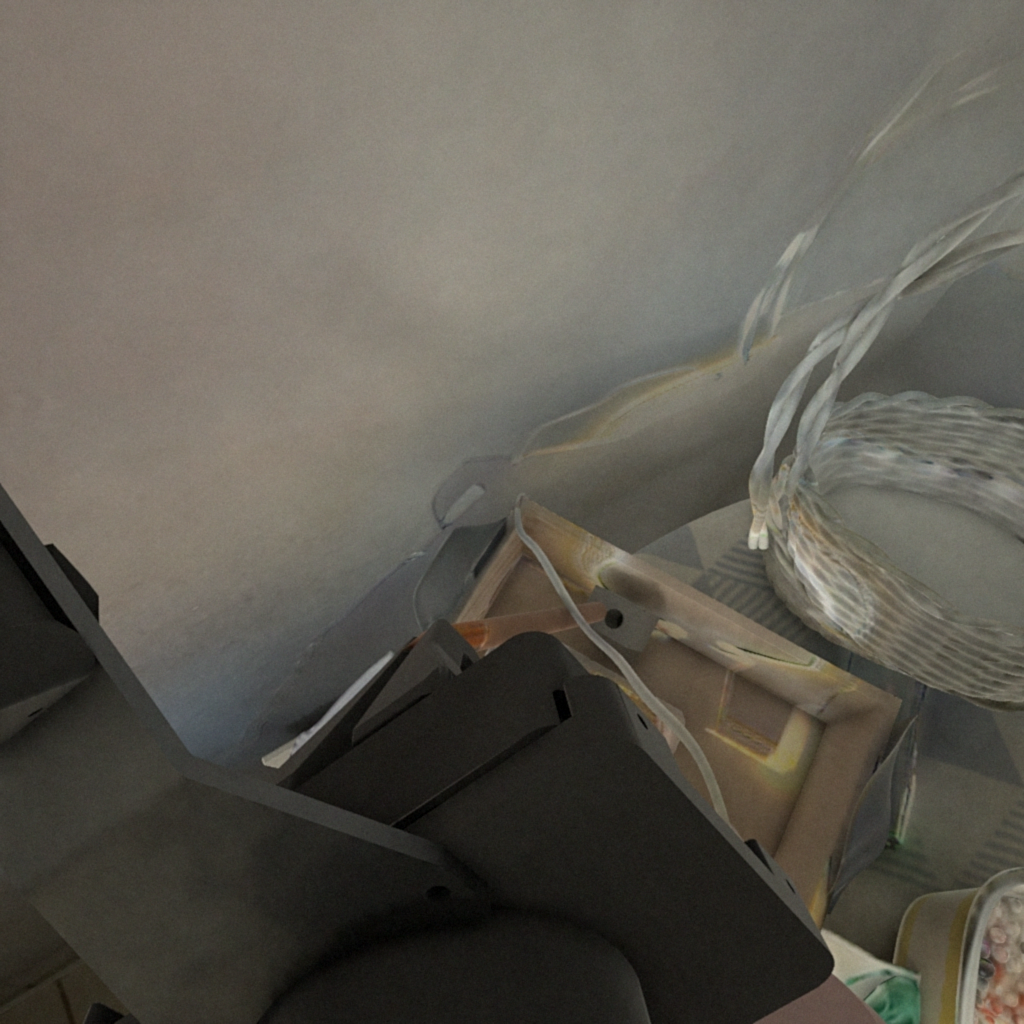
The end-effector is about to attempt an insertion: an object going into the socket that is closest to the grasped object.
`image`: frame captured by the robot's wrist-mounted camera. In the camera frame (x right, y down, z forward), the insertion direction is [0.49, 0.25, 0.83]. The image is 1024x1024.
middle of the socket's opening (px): (613,618)
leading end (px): (597,611)
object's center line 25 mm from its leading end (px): (582,614)
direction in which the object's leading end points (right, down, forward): [0.39, 0.07, 0.92]
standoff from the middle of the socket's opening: 30.3 mm
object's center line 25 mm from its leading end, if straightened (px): (576,604)
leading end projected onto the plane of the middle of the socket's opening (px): (620,619)

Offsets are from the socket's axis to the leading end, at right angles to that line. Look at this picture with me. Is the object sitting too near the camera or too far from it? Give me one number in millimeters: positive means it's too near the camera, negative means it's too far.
+3.4 mm

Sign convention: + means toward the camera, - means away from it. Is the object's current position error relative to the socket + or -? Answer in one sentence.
The error is +.

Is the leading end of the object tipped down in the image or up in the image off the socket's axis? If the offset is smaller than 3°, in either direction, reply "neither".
up

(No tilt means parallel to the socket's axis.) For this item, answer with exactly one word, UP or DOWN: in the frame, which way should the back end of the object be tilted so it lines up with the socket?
UP

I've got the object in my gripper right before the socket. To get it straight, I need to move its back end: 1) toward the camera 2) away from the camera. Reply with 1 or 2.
2
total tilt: 13°
